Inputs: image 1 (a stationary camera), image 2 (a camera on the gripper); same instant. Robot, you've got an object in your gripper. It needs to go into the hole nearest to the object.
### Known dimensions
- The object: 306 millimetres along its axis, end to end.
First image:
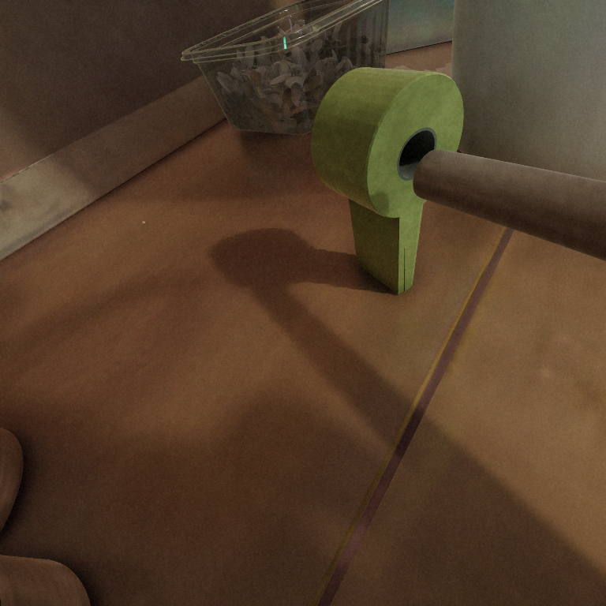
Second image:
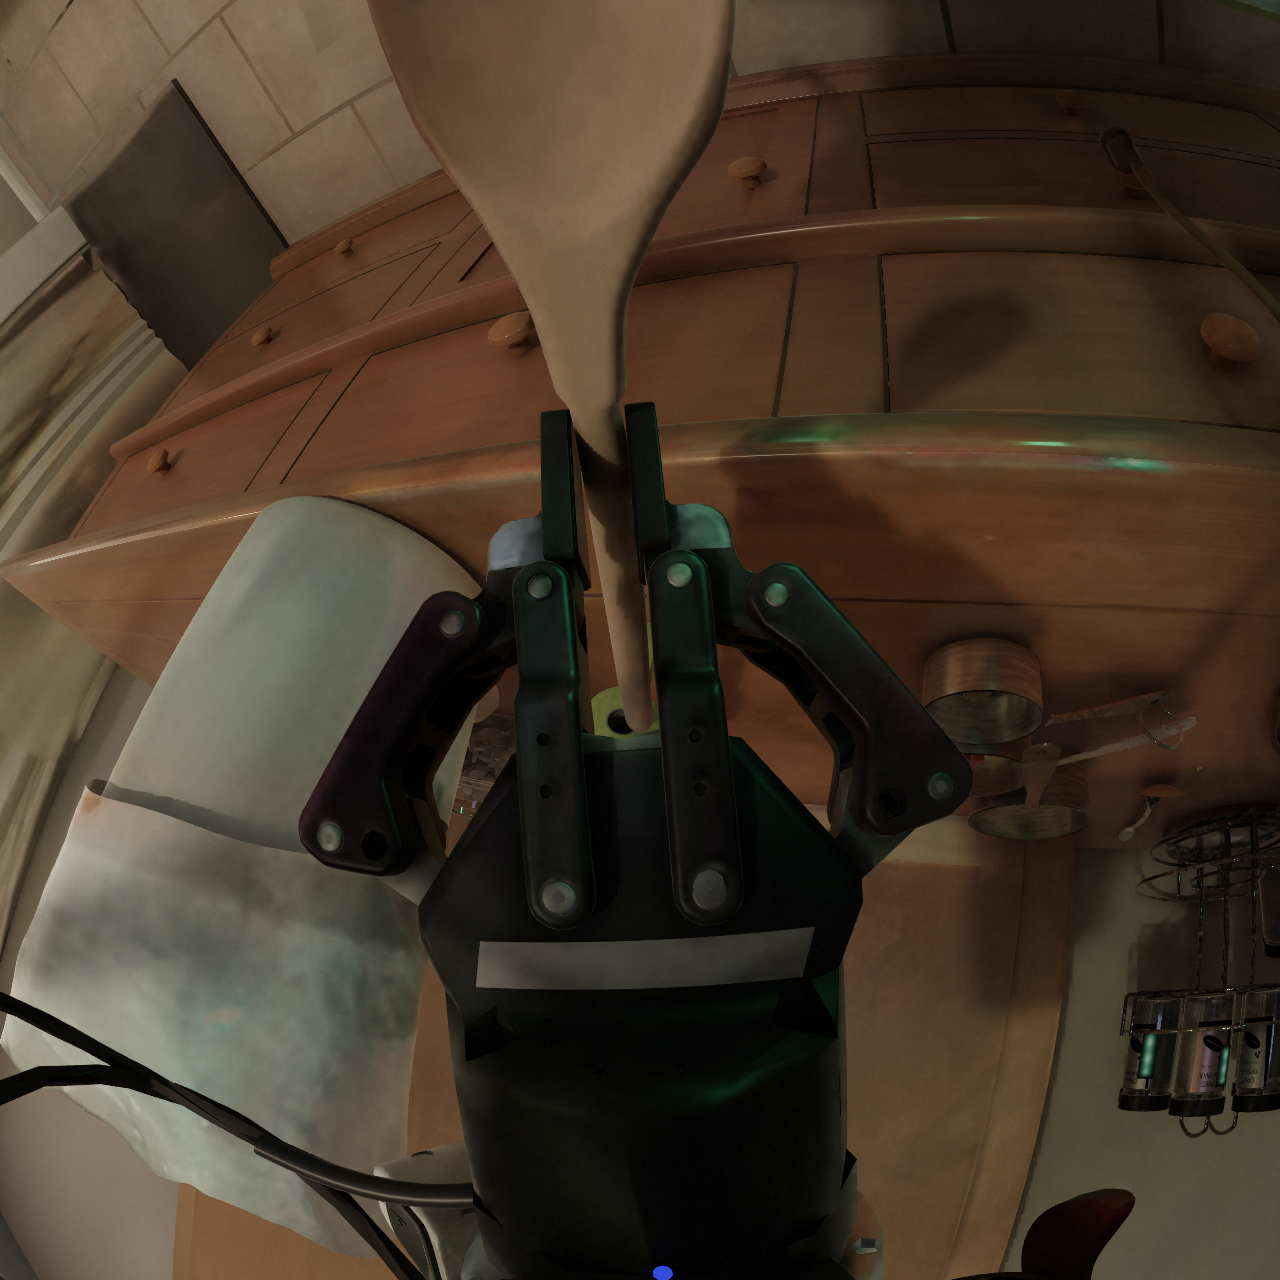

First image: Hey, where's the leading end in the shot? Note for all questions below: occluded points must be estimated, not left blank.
(422, 172)

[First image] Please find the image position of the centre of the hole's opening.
(417, 154)

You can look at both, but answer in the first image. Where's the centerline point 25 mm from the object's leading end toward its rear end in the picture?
(528, 200)

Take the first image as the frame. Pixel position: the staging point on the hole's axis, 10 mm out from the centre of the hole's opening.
(446, 163)

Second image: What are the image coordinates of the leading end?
(639, 721)

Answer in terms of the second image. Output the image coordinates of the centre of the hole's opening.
(621, 721)

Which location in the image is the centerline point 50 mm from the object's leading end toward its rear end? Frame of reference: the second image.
(632, 676)

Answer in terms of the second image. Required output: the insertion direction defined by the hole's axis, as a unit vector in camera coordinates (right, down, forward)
[-0.01, 0.47, 0.88]

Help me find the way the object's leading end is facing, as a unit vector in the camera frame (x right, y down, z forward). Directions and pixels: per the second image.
[0.06, 0.46, 0.88]

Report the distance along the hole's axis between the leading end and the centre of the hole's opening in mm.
10.4 mm

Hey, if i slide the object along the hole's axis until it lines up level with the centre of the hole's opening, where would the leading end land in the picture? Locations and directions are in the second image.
(639, 729)

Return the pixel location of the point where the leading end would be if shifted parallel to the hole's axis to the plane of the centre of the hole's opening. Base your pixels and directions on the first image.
(393, 162)

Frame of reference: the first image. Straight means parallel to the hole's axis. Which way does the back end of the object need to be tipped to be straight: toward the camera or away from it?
The back end needs to be tipped toward the camera.

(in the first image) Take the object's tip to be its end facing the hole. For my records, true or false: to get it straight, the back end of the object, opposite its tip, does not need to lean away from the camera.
True

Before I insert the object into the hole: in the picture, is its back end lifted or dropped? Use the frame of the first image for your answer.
Lifted

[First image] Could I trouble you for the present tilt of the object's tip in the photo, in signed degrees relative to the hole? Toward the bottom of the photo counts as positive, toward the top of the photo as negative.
+3.3°

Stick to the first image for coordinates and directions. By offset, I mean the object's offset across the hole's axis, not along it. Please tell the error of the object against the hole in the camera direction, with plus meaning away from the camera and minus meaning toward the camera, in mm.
-8.6 mm

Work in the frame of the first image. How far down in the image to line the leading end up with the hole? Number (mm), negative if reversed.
-3.5

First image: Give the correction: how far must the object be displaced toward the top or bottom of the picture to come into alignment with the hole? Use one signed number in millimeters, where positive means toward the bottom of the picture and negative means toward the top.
-3.5 mm

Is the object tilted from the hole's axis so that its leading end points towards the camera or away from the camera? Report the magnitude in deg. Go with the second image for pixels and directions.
Away, 0.4°
